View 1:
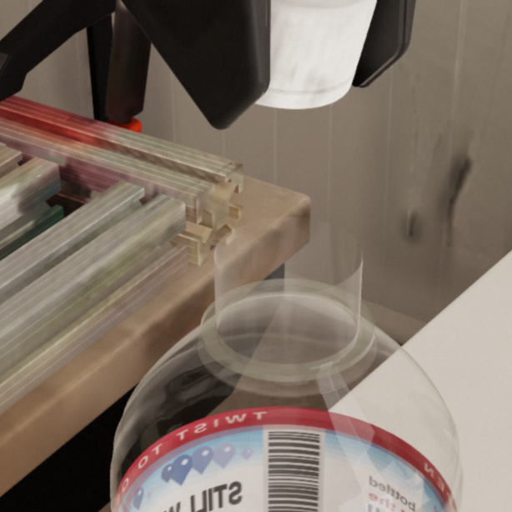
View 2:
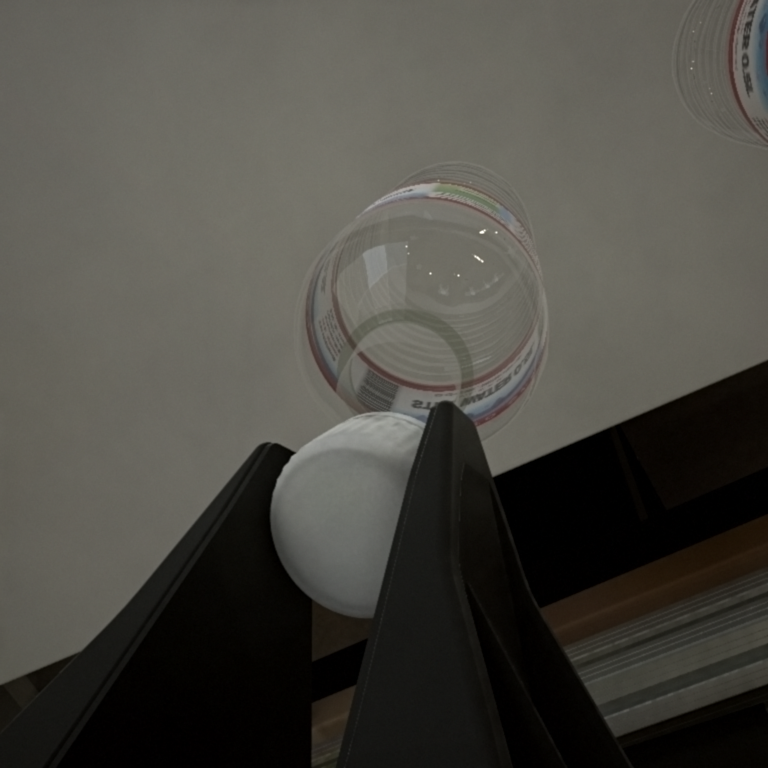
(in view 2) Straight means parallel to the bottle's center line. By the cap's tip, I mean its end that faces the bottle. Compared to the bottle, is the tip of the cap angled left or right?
Right.

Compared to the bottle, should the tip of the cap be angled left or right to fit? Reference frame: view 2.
Left.

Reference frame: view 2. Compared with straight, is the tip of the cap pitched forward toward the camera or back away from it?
The tip is pitched back away from the camera.

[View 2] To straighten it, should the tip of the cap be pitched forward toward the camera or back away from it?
The tip should be pitched forward toward the camera.

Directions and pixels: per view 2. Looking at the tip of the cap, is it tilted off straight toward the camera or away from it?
Away

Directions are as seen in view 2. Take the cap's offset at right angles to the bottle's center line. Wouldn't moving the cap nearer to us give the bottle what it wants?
Yes

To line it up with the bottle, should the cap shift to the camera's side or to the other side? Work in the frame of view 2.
the camera's side

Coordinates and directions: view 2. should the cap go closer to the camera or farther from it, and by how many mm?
closer to the camera, 2.7 mm

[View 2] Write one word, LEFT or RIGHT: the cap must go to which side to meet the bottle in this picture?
LEFT

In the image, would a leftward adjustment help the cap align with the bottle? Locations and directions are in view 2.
Yes
